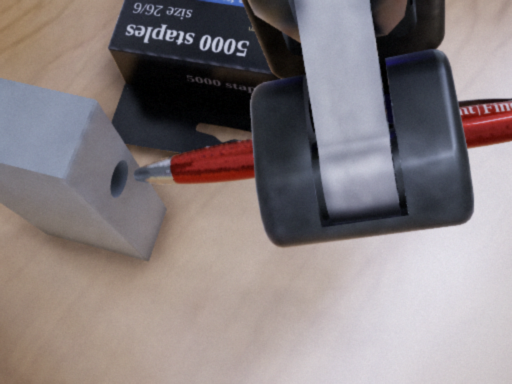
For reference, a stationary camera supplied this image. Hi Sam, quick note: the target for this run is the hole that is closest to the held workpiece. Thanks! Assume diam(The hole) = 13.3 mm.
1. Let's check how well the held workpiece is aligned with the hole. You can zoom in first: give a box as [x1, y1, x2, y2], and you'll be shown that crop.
[40, 110, 220, 290]
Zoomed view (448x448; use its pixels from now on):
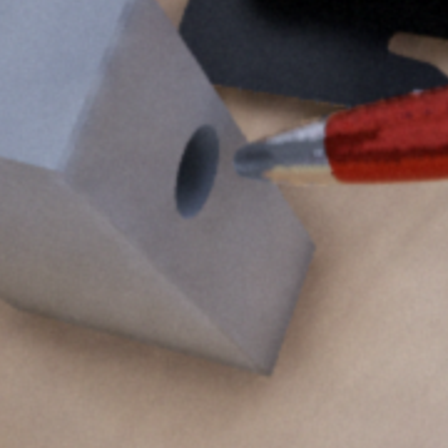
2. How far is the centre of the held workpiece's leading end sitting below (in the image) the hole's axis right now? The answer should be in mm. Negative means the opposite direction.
-2.4
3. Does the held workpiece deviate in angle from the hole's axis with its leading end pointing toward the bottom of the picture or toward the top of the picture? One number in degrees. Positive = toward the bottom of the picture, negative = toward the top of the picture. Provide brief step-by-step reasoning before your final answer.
Leading end at (238, 163)
20 mm back along its center line: (373, 143)
If it were straight, that would be at (374, 197)
The difference has a component of 51.1 px toward the top of the picture
At about 7.38 px/mm, that's 51.1 / 7.38 = 6.9 mm
Its back end leans asin(6.9 / 20) = 20° that way, so its leading end points toward the bottom of the picture
So: +20
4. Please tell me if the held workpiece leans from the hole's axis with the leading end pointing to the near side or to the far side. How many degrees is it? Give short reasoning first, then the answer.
If it were straight, the held workpiece would be seen about 70° from end-on
It's seen about 64° from end-on
Its back end leans 70 - 64 = 6° to the near side, so its leading end points to the far side
So: far side, 6°
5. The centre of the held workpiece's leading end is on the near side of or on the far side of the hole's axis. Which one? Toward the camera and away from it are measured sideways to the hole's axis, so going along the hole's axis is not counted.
far side
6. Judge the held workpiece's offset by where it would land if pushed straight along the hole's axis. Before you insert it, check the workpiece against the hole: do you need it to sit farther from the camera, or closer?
Closer
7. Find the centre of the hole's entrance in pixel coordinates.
(197, 171)
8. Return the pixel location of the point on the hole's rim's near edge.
(178, 167)
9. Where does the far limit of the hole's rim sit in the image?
(215, 175)
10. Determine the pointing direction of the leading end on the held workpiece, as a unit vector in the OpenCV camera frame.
[-0.96, 0.13, 0.24]
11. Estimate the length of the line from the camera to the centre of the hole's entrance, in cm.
19.5 cm
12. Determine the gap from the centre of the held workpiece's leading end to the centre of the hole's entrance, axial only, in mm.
3.0 mm
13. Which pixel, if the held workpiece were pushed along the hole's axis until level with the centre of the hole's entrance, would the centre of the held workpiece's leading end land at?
(217, 158)
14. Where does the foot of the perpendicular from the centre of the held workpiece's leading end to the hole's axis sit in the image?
(218, 176)
